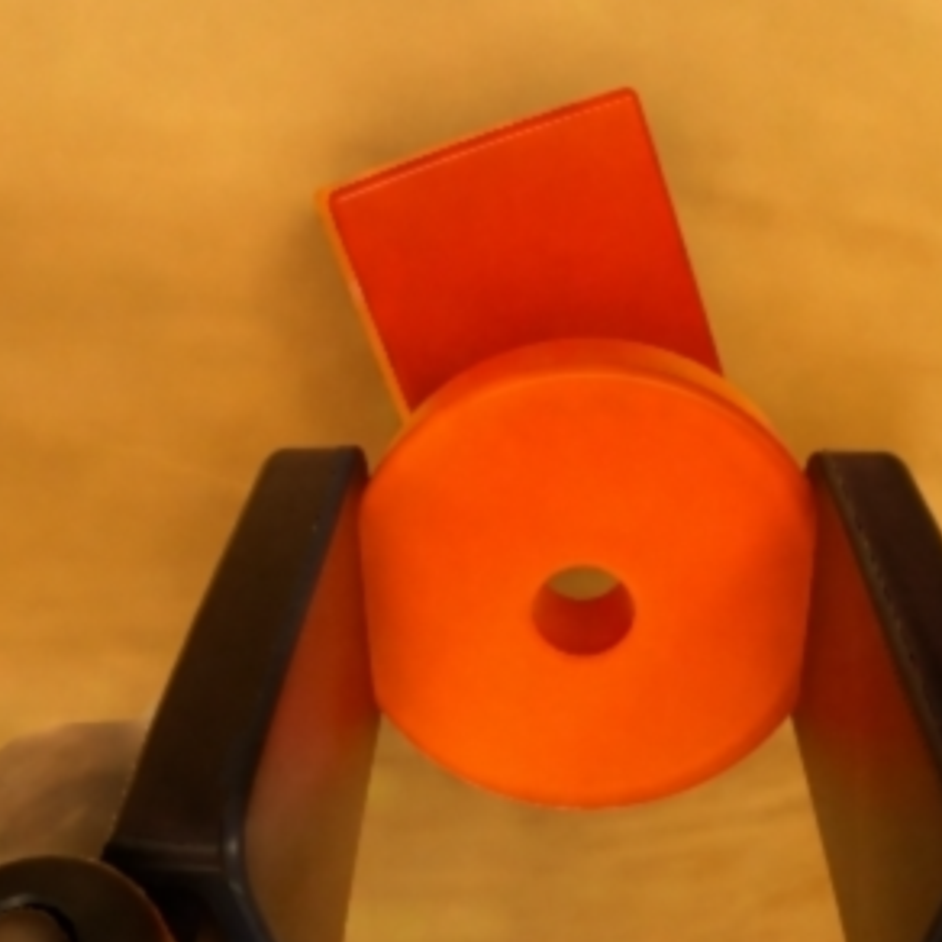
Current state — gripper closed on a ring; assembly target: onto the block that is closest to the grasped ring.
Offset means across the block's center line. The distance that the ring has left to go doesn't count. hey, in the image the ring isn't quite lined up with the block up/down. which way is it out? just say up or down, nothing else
down
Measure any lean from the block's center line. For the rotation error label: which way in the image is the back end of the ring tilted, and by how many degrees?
Left, 17°
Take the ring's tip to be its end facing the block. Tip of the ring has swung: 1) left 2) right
2
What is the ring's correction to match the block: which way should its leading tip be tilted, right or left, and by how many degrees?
Left, 17 degrees
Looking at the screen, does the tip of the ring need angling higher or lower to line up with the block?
Lower
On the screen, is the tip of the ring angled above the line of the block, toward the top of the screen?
Yes
